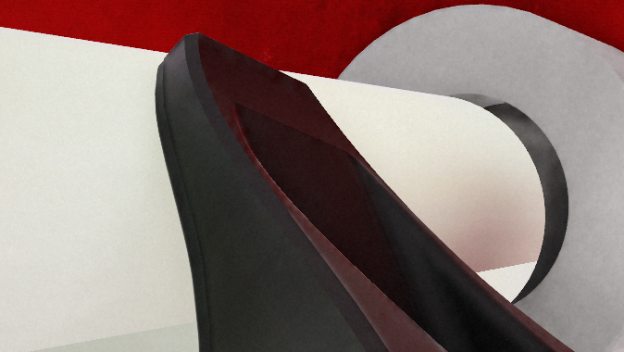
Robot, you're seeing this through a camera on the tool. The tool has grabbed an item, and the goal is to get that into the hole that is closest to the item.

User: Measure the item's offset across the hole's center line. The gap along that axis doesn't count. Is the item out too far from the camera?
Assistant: No
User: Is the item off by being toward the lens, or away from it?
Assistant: Toward the lens, 2 mm.
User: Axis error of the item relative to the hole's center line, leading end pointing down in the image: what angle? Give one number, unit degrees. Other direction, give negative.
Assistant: -1
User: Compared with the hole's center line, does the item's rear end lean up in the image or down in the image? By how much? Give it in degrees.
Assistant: Down, 1°
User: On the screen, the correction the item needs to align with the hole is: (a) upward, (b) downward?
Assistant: (a) upward
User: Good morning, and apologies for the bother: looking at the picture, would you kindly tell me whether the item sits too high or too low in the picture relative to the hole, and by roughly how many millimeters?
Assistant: Too low, by 2 mm
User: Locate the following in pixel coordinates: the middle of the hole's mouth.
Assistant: [463, 203]
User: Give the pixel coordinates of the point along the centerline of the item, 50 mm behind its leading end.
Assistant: [304, 220]
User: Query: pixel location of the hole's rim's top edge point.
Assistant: [461, 93]
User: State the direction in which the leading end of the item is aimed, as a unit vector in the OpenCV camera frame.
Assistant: [0.44, 0.08, 0.89]
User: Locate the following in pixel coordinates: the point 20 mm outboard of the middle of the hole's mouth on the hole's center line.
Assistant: [422, 204]
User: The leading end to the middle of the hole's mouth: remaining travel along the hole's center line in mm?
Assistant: 18 mm
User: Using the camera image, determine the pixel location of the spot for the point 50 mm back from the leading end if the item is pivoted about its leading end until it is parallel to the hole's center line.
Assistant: [303, 216]
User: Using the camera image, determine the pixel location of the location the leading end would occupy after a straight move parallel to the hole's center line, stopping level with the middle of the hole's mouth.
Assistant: [473, 212]
